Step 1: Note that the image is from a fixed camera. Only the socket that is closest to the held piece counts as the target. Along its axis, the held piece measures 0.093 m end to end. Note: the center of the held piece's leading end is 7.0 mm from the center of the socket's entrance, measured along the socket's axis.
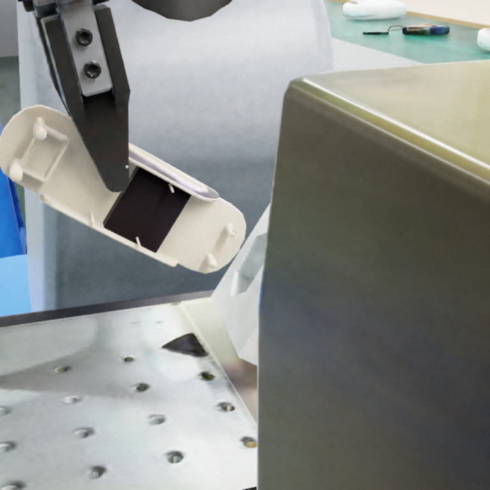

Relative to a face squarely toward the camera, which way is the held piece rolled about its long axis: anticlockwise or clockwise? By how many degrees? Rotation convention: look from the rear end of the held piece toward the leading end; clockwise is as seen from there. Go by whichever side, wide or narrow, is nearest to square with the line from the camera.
Clockwise, 14 degrees

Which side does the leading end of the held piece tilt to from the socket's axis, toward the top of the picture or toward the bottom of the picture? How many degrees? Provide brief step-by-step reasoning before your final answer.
Leading end at (237, 250)
50 mm back along its center line: (118, 189)
If it were straight, that would be at (118, 190)
The difference has a component of 0.9 px toward the top of the picture
At about 2.89 px/mm, that's 0.9 / 2.89 = 0.3 mm
Its rear end leans asin(0.3 / 50) = 0° that way
So: 0 degrees
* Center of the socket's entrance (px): (251, 263)
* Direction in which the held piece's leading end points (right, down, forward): [0.82, 0.43, 0.38]
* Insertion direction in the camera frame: [0.82, 0.42, 0.38]
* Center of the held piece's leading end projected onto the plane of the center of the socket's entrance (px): (253, 259)
